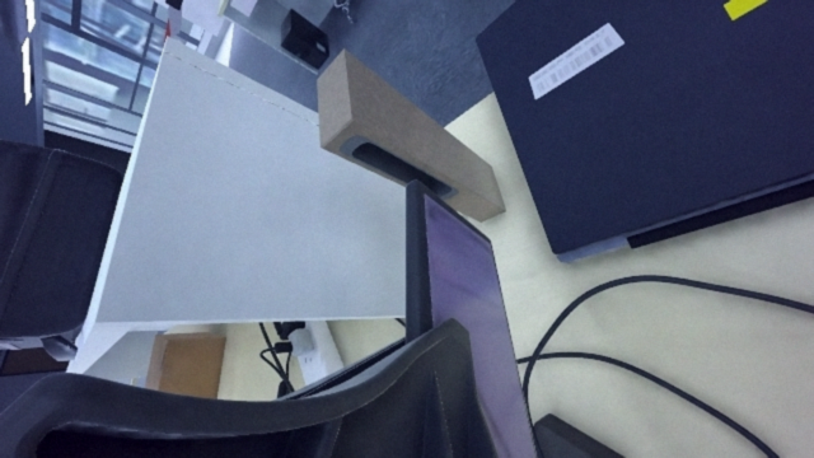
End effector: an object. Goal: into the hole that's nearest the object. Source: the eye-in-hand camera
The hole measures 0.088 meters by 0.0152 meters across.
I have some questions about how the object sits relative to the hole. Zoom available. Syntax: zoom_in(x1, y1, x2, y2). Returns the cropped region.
zoom_in(290, 90, 580, 380)
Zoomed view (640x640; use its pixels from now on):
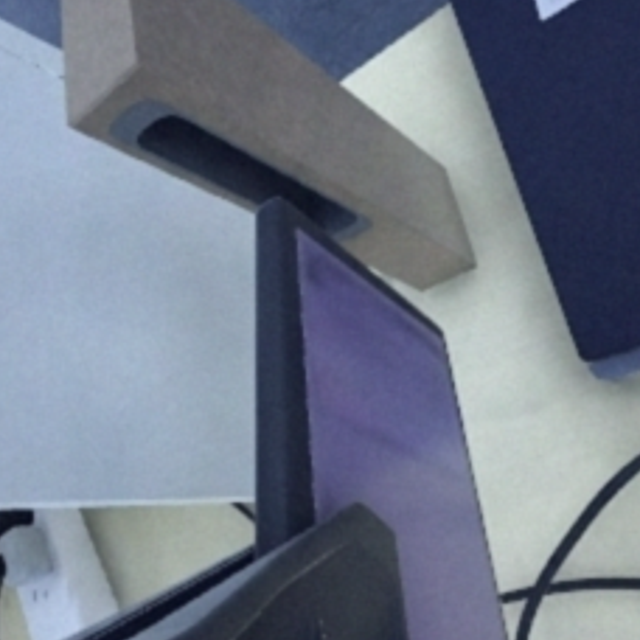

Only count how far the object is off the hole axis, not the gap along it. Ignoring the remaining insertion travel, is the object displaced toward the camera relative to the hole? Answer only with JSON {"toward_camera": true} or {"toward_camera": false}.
{"toward_camera": false}

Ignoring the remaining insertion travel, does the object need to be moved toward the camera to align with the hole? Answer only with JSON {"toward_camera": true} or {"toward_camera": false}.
{"toward_camera": true}

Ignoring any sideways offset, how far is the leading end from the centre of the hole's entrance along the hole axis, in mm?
30.6 mm

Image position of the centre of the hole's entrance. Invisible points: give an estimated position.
x=262, y=185

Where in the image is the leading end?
x=359, y=272

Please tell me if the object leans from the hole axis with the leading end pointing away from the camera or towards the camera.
away

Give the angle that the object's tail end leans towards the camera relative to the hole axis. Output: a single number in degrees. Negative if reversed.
15

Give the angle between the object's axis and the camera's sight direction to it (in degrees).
51°

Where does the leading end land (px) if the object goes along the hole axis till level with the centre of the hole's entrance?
x=337, y=184

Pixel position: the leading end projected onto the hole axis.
x=280, y=276

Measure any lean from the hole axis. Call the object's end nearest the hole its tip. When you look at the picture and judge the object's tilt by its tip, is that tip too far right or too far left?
The tip is too far right.

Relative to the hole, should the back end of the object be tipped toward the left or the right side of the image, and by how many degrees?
Toward the right side, 6 degrees

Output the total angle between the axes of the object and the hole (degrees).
16°
